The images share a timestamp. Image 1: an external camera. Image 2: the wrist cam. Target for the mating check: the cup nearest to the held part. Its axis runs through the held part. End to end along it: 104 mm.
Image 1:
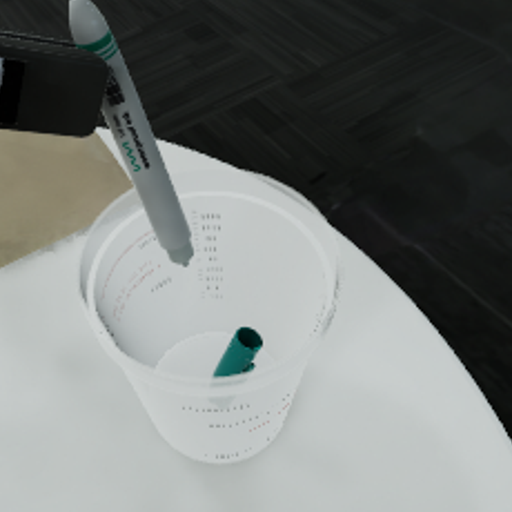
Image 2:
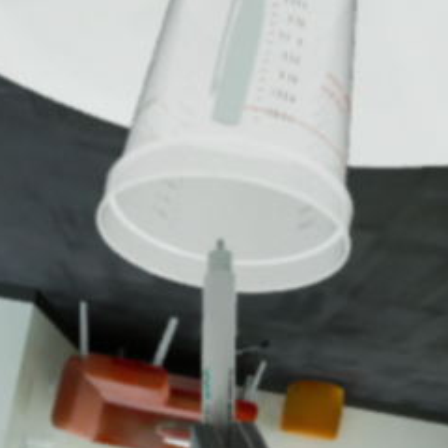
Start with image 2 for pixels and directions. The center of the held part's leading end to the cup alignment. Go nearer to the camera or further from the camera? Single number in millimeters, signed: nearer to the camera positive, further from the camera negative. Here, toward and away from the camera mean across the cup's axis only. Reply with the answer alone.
-7.4
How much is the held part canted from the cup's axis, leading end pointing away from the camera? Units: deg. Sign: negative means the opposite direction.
7
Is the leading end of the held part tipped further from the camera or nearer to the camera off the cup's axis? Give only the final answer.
Further
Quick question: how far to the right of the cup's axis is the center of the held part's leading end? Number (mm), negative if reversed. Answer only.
0.3
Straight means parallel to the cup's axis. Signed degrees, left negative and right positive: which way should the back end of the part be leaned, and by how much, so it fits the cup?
-9°
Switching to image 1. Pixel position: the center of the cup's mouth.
(204, 258)
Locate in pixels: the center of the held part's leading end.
(186, 265)
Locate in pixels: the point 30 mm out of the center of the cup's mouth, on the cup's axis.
(199, 201)
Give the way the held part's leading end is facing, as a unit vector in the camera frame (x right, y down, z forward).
[0.32, 0.70, 0.64]
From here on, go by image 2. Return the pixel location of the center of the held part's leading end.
(220, 239)
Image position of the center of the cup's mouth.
(217, 246)
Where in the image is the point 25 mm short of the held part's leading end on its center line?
(219, 302)
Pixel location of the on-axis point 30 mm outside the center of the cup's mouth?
(203, 322)
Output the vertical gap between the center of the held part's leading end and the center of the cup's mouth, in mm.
0.5
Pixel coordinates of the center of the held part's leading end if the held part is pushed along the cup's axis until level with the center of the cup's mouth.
(220, 237)
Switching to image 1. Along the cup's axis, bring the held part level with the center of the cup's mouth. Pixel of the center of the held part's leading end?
(186, 266)
